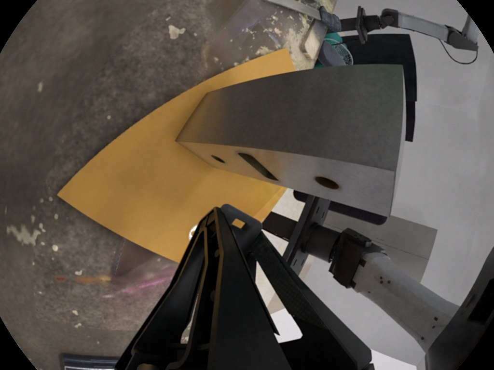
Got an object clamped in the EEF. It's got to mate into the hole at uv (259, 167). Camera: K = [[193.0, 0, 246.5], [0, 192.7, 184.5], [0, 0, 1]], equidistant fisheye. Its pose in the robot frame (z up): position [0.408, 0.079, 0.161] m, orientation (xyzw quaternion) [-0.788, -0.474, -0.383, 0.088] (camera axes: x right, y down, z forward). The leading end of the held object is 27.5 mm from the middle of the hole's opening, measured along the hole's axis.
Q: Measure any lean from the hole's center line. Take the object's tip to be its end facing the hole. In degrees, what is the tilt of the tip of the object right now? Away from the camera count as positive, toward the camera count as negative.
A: -14°

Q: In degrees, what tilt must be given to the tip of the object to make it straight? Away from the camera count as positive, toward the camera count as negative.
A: +14°

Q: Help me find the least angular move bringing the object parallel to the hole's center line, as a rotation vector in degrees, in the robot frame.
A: [-14, -9, -3]

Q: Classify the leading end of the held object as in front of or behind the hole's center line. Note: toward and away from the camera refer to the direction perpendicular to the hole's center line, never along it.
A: in front

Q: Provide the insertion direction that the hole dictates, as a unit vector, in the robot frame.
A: [-0.52, 0.85, 0.00]

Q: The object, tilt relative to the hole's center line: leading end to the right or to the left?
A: right

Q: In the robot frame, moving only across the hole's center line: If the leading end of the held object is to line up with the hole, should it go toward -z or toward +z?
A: -z

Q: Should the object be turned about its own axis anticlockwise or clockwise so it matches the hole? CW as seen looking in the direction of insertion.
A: clockwise

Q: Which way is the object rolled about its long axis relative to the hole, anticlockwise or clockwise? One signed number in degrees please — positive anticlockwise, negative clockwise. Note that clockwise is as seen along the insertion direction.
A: 14

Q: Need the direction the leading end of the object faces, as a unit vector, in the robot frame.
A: [-0.55, 0.79, 0.29]
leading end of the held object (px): (246, 213)
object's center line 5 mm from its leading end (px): (239, 222)
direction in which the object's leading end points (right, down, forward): [0.59, -0.80, -0.09]
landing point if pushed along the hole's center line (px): (271, 163)
